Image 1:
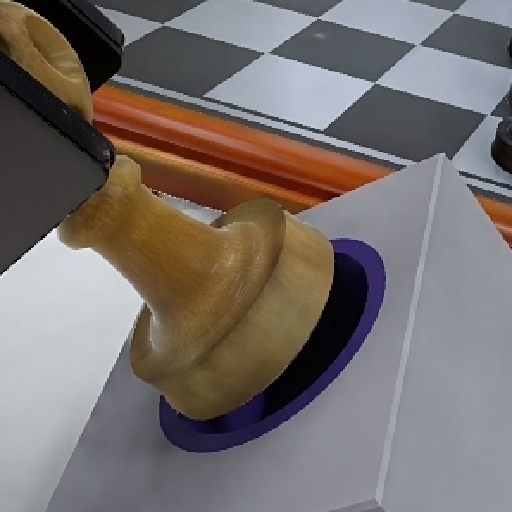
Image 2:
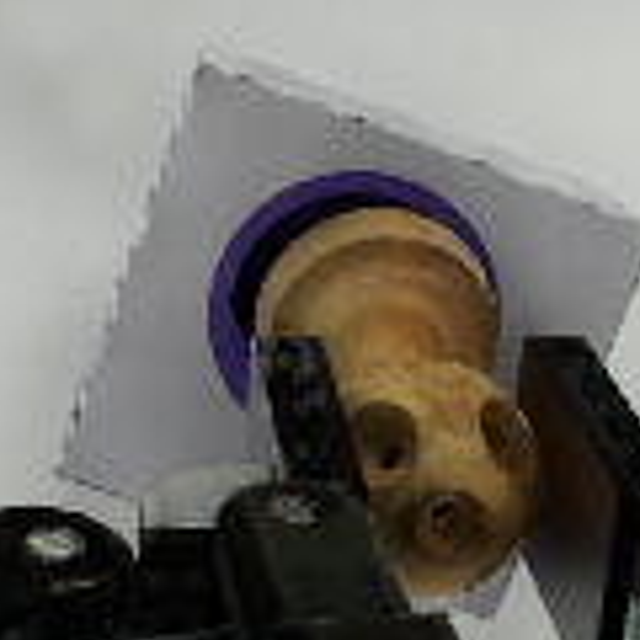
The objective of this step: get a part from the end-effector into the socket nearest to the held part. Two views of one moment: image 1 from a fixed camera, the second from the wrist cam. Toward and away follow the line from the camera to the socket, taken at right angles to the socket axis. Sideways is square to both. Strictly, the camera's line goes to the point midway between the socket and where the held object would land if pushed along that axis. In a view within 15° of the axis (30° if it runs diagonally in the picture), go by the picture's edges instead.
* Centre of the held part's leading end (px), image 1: (256, 323)
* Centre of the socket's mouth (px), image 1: (269, 337)
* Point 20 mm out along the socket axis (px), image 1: (177, 238)
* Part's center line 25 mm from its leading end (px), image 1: (110, 214)
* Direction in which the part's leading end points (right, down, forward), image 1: [0.61, 0.58, 0.54]
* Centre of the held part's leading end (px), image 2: (373, 319)
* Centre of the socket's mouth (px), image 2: (355, 316)
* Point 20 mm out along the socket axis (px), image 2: (369, 356)
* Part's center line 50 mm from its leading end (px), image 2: (440, 511)
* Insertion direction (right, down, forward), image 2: [0.06, -0.16, 0.98]
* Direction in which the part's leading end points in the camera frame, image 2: [0.01, -0.31, 0.95]
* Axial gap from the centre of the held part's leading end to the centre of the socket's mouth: 4 mm
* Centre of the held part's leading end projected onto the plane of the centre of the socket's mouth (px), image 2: (370, 311)
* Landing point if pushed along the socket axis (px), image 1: (274, 343)
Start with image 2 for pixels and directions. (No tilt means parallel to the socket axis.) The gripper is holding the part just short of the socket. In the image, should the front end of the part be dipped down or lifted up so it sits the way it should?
down
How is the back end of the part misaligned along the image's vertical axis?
Tilted down
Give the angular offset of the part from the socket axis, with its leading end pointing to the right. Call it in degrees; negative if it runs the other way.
-3
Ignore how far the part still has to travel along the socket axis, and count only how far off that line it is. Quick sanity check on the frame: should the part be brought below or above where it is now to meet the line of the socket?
Below
